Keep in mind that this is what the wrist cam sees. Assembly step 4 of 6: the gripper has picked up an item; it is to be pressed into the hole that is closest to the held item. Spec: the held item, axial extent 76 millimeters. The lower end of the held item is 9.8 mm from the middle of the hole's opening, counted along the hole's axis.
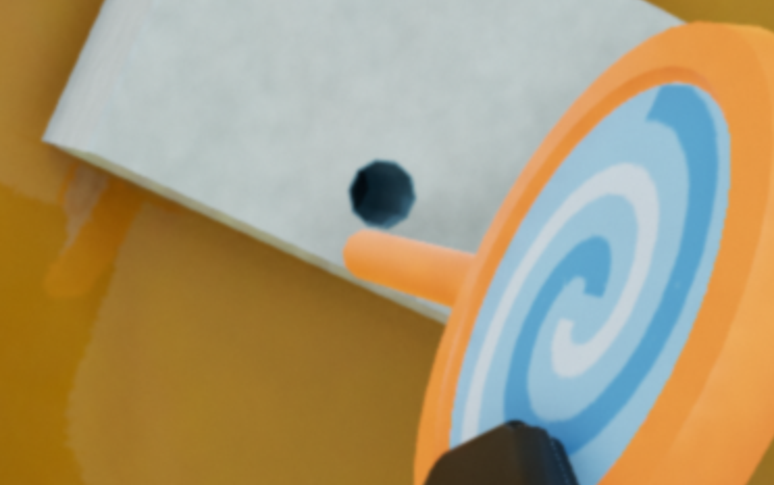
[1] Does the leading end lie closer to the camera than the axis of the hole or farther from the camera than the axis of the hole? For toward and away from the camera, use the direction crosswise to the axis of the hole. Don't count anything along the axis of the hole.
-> closer
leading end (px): (362, 253)
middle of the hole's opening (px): (382, 194)
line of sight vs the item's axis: 18°
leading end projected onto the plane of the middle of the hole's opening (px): (332, 243)
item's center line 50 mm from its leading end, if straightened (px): (584, 321)
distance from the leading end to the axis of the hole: 7 mm
